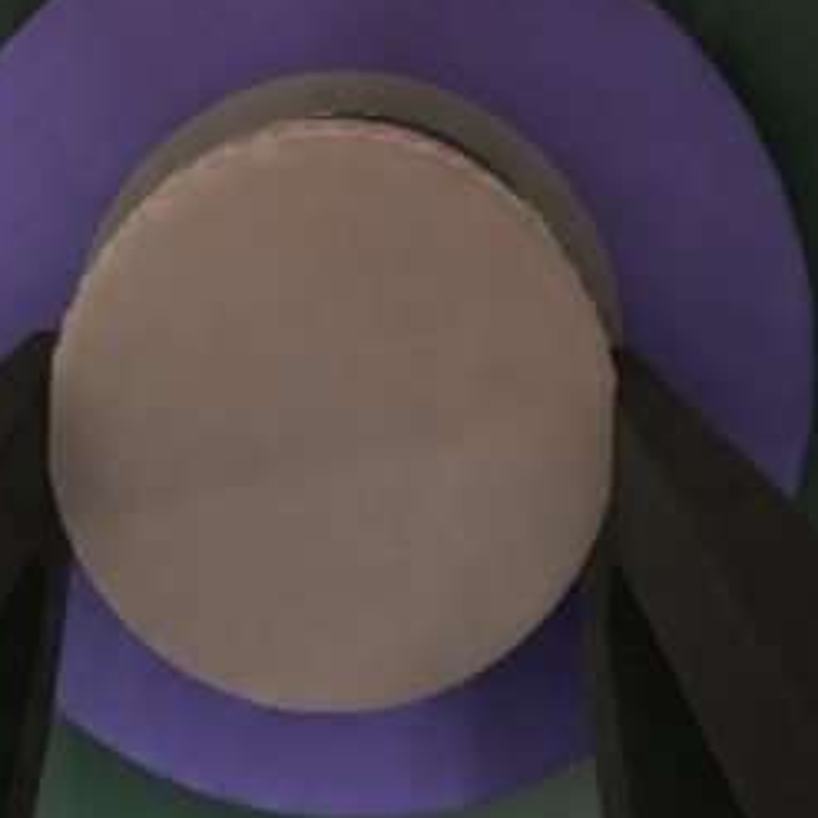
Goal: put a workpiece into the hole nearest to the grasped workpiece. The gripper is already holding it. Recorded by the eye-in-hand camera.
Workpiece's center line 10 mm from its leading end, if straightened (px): (323, 399)
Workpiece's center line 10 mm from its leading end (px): (332, 405)
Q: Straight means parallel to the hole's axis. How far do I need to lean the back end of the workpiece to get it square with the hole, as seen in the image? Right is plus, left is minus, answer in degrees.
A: -3.6°
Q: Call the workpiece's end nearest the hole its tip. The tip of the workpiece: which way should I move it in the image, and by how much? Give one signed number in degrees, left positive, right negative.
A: -3.6°
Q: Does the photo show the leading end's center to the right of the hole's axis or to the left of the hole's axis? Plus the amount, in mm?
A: 0.0 mm
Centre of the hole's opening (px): (345, 347)
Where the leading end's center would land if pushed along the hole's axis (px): (344, 349)
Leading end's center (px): (332, 377)
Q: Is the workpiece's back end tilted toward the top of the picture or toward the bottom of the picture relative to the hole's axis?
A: Down
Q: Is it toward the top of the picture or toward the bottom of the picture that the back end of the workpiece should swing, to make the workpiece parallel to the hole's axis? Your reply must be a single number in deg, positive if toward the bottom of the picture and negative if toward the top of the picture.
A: -2.1
